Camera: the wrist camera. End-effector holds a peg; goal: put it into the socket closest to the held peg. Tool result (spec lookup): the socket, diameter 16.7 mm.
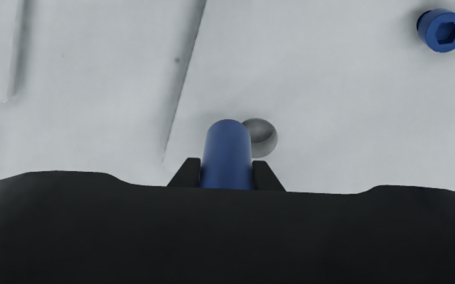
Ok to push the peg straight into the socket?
No. Shift the peg 10.1 mm right and 5.5 mm away from the camera. Then push it straight in.
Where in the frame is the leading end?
x=228, y=139
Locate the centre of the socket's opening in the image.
x=255, y=138
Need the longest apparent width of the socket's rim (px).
44
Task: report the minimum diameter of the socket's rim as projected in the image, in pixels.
40
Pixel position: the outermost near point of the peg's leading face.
x=227, y=118
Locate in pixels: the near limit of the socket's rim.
x=255, y=118
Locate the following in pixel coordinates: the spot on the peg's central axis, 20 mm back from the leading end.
x=226, y=164
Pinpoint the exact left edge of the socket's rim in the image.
x=233, y=138
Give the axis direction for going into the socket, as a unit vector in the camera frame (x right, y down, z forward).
[0.03, -0.42, 0.90]
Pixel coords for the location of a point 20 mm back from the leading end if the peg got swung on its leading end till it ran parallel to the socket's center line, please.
x=226, y=166
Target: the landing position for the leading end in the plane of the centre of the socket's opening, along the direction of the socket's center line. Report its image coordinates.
x=229, y=125
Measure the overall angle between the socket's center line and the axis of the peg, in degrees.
2
